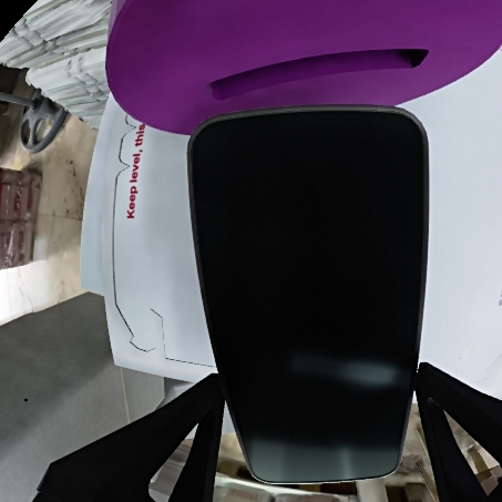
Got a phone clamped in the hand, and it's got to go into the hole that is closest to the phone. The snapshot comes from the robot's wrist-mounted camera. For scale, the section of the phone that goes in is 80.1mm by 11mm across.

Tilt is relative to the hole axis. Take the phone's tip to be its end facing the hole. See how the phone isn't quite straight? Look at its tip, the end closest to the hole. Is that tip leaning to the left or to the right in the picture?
Right

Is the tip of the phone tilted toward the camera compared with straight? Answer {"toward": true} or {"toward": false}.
{"toward": true}

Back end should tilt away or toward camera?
toward

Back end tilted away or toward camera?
away

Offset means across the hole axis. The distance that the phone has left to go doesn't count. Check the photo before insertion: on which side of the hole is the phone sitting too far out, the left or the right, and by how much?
The left, 8.3 mm

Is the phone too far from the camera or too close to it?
Too close to the camera, by 11.4 mm.

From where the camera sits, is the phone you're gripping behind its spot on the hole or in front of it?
In front
